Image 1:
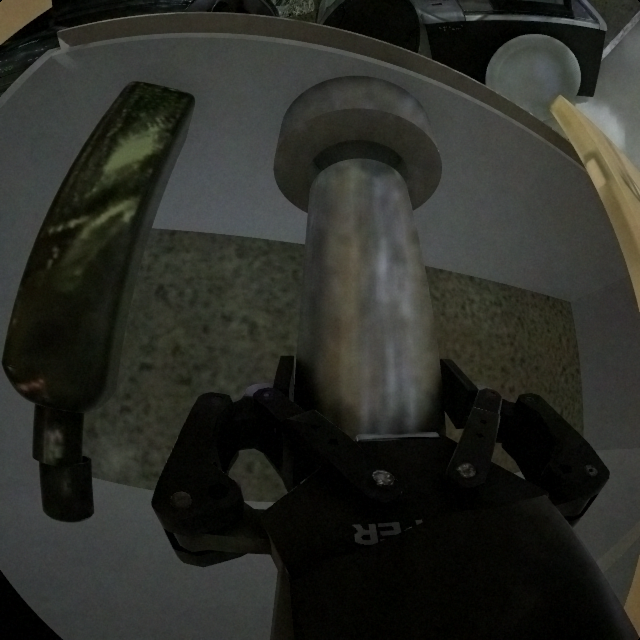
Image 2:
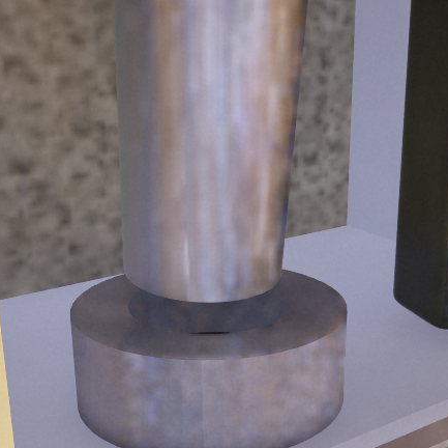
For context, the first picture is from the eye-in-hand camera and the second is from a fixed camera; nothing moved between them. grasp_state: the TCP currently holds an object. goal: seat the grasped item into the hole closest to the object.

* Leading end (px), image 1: [358, 195]
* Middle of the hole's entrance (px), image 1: [358, 177]
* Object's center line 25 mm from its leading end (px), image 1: [360, 221]
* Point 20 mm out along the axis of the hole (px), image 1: [358, 197]
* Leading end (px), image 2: [203, 270]
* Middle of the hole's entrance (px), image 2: [210, 303]
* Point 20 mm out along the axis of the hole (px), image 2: [209, 261]
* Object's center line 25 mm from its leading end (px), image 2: [204, 218]
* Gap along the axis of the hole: 15 mm
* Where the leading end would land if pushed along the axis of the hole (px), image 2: [204, 301]
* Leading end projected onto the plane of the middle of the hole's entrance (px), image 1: [358, 180]

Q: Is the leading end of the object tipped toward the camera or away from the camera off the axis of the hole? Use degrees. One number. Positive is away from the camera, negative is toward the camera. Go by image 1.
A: 5

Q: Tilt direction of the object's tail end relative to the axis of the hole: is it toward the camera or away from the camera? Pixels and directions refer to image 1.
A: Toward

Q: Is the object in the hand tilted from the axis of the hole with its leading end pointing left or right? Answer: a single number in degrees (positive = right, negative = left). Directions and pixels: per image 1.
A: -2

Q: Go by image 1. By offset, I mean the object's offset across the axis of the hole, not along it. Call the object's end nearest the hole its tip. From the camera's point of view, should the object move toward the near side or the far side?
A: Toward the near side.
